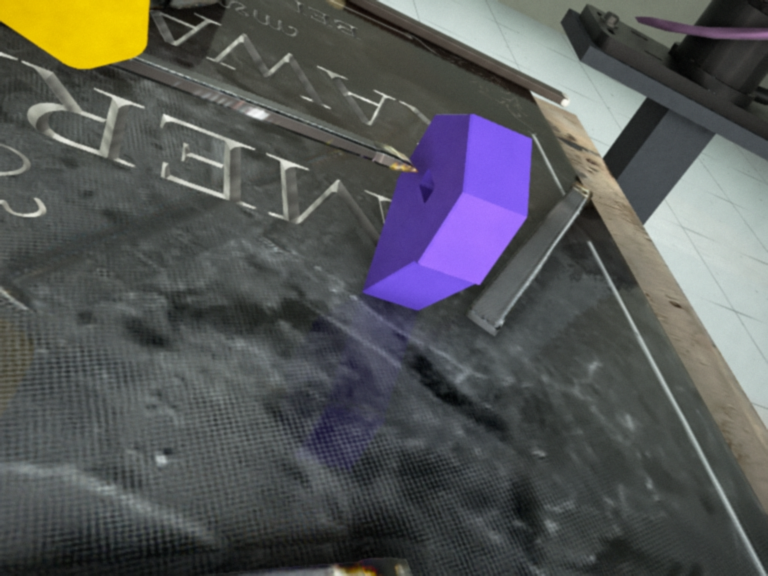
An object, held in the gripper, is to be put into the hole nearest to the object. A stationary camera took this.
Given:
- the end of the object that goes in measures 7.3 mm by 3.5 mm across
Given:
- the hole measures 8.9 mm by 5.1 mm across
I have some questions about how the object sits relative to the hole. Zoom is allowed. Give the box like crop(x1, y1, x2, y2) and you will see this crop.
crop(300, 90, 490, 280)
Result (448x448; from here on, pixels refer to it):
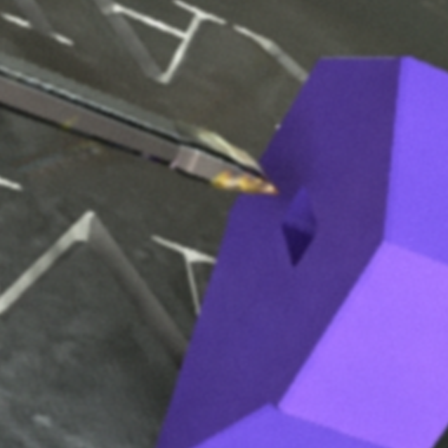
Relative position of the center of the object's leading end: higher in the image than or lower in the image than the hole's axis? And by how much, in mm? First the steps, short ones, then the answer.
Leading end at (270, 180), hole at (299, 225)
Gap along the axis ≈ 4.6 mm
Pushed straight in, it lands at (310, 196)
Its miss has a component of 31.0 px up in the image
Scale that way ≈ 10.15 px/mm
Offset = 31.0 / 10.15 = 3.1 mm
So: 3.1 mm higher
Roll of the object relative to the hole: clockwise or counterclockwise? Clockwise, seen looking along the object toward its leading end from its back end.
counterclockwise
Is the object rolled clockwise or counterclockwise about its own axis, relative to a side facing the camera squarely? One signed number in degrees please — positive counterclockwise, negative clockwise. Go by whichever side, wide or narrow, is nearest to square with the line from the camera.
-15
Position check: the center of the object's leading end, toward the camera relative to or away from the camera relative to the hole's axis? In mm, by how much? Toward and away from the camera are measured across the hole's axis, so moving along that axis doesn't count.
0.1 mm toward
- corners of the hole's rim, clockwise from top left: (304, 181), (318, 229), (293, 270), (280, 221)
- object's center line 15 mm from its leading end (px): (133, 129)
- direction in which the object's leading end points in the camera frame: [0.88, 0.27, 0.38]
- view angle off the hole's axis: 68 degrees
